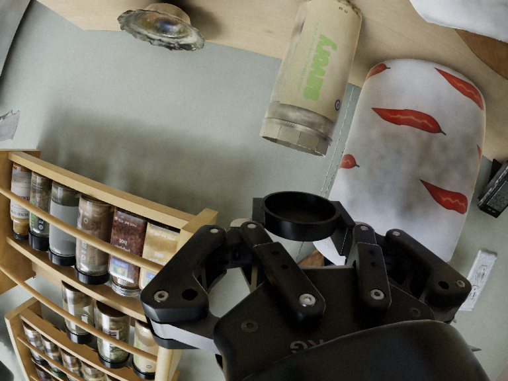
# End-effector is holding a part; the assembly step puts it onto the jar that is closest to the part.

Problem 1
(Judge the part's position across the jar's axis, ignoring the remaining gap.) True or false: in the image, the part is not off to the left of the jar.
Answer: True
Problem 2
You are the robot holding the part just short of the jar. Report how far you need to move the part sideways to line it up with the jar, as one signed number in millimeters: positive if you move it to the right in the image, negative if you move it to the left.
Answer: -15.8 mm
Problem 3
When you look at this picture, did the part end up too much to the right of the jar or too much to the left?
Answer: right
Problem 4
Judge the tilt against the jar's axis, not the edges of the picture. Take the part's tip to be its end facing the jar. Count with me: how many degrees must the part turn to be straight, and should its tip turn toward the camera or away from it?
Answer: 15 degrees, away from the camera.
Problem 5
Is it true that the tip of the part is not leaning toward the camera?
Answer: No
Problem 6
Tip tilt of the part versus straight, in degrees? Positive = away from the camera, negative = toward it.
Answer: -15°
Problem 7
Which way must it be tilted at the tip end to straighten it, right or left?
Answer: right
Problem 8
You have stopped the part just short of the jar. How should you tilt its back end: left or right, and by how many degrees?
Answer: Left, 10°
